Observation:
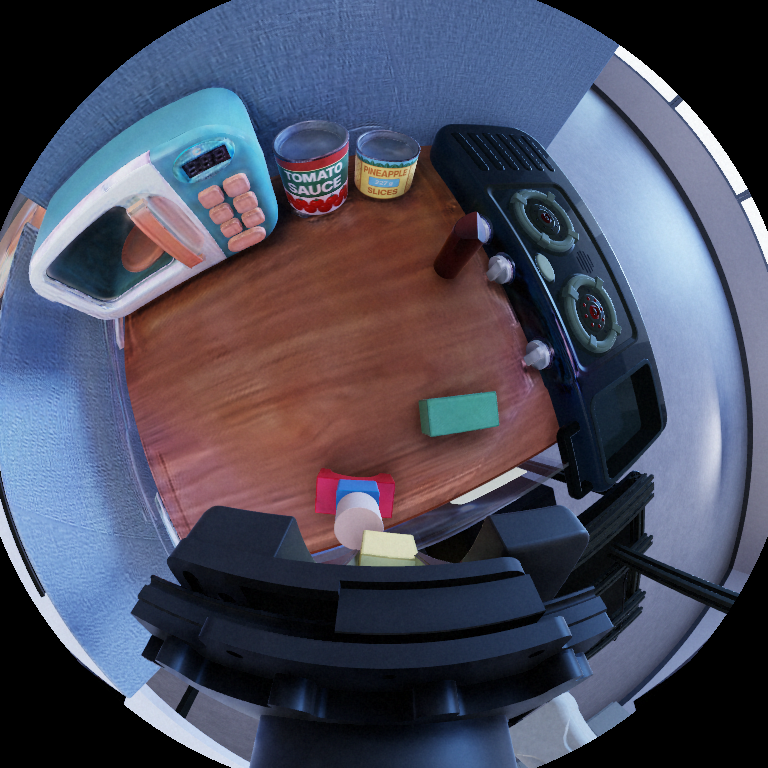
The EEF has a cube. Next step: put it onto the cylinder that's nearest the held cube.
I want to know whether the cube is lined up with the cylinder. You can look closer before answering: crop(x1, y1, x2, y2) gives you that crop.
crop(320, 450, 500, 630)
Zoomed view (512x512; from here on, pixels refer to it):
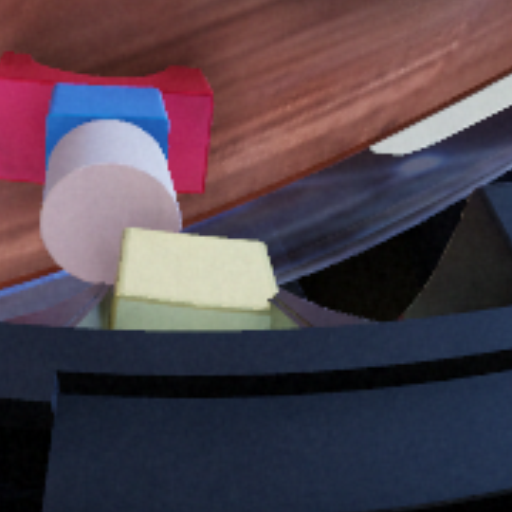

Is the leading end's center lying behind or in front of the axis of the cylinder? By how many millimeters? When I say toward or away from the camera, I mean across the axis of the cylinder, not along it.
16.1 mm behind

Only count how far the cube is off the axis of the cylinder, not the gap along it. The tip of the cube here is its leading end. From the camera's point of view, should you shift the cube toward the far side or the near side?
The near side

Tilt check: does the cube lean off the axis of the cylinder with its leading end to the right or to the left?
Right

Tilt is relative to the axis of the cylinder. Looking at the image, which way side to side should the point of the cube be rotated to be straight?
Left

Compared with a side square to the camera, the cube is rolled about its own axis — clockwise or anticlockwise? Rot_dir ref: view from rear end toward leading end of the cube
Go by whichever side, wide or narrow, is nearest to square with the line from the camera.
Clockwise

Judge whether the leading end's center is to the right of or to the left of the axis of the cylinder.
Right

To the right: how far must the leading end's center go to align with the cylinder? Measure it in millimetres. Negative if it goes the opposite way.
-12.4
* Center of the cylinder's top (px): (110, 226)
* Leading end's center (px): (184, 297)
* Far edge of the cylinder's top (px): (120, 286)
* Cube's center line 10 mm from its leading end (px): (184, 322)
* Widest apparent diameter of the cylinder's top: 142 px
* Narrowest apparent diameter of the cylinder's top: 123 px
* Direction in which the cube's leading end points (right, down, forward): [0.00, 0.07, 1.00]
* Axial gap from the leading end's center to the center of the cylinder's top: 5.8 mm
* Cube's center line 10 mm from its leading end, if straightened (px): (190, 322)
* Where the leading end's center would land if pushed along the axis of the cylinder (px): (181, 284)
